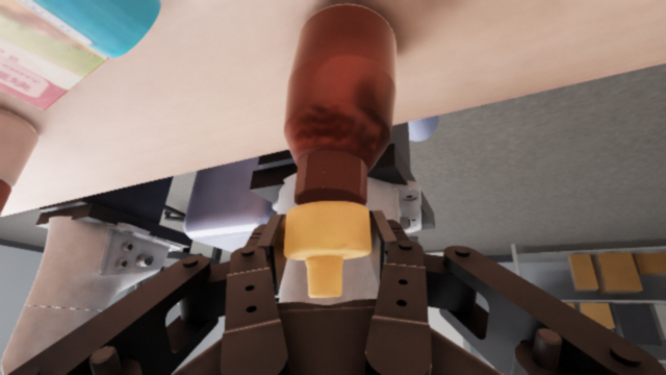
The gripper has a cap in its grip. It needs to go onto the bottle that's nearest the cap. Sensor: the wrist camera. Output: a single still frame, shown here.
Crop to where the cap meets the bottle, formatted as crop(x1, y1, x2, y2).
crop(260, 130, 420, 290)
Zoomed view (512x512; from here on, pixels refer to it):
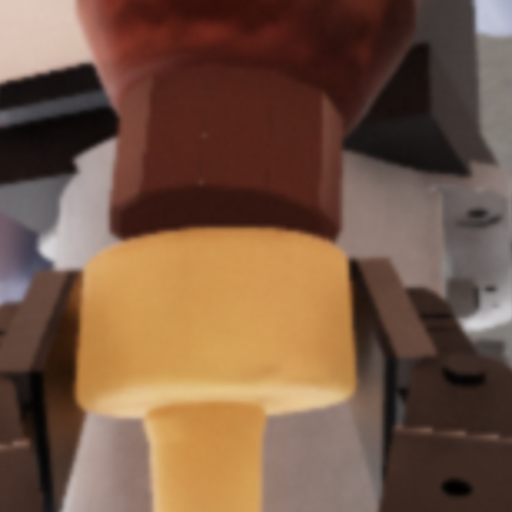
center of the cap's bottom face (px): (216, 261)
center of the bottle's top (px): (222, 232)
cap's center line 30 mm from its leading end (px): (223, 466)
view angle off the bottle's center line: 69°
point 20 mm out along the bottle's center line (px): (213, 363)
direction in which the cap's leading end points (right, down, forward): [-0.04, -0.95, 0.32]
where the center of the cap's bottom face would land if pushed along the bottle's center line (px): (217, 239)
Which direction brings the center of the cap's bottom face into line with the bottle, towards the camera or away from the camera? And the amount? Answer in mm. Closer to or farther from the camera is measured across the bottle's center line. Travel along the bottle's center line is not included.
towards, 3.5 mm
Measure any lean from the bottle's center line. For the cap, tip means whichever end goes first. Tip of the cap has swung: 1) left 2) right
1
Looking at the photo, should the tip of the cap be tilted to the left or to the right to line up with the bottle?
To the right.
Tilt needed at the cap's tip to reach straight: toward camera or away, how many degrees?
Away, 5°
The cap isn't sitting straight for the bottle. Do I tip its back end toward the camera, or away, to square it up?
Toward
